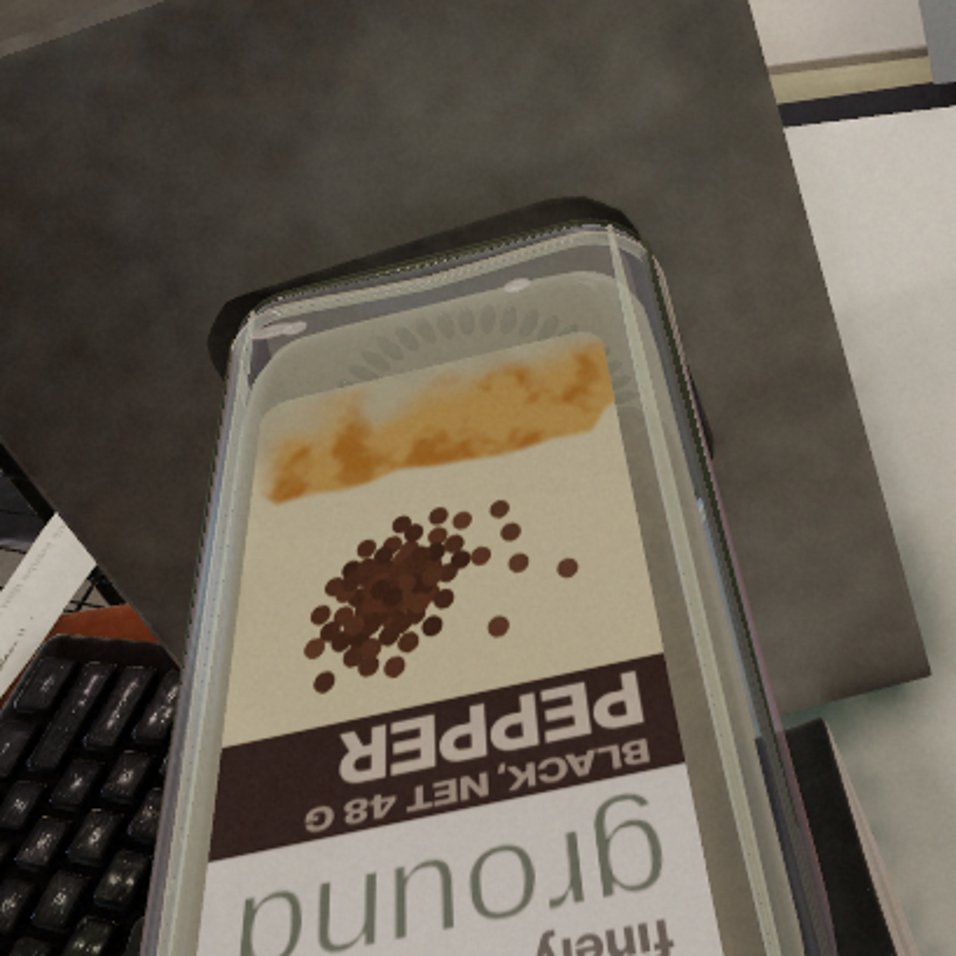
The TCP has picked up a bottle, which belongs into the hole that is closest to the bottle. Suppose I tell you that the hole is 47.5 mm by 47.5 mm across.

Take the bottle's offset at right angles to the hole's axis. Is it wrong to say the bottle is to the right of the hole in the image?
No
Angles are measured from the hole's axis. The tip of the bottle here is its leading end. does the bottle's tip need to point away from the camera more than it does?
no
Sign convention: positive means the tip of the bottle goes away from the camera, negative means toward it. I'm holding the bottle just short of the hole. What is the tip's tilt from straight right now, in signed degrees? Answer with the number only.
3.3
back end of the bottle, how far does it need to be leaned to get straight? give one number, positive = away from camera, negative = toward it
+3.3°
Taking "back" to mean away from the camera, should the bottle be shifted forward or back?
back
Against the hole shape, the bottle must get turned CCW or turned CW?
CCW
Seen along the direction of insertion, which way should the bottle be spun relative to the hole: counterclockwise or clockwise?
It should be spun counterclockwise.
